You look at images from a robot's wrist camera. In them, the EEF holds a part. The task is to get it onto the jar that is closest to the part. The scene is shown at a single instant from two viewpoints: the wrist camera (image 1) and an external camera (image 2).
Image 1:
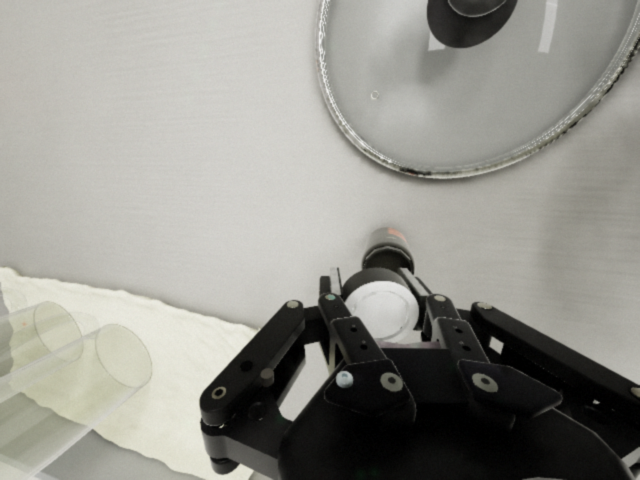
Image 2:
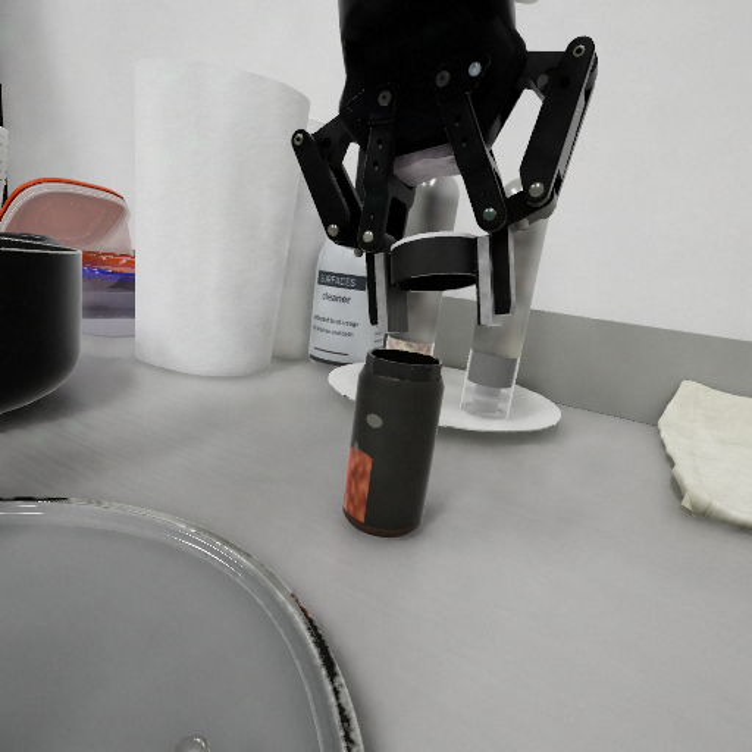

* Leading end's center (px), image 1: (373, 298)
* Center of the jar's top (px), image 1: (387, 272)
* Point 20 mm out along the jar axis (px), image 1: (388, 282)
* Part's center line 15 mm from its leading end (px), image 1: (379, 314)
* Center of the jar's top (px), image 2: (404, 356)
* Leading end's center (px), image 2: (437, 283)
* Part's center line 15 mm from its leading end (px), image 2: (436, 250)
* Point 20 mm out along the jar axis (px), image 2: (411, 313)
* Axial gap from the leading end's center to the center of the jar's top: 35 mm
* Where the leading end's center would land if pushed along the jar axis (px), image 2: (425, 359)
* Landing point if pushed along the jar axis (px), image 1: (375, 277)

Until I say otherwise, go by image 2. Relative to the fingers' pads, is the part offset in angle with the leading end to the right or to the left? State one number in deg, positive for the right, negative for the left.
0

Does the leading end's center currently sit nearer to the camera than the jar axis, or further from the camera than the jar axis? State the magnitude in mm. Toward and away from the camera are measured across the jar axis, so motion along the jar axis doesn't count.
Further, 2 mm

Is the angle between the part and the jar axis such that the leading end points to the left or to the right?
Right

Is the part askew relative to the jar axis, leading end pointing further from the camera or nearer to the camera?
Nearer

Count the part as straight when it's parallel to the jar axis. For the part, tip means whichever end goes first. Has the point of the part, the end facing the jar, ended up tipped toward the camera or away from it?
Toward the camera

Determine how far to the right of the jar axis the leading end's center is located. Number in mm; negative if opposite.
10
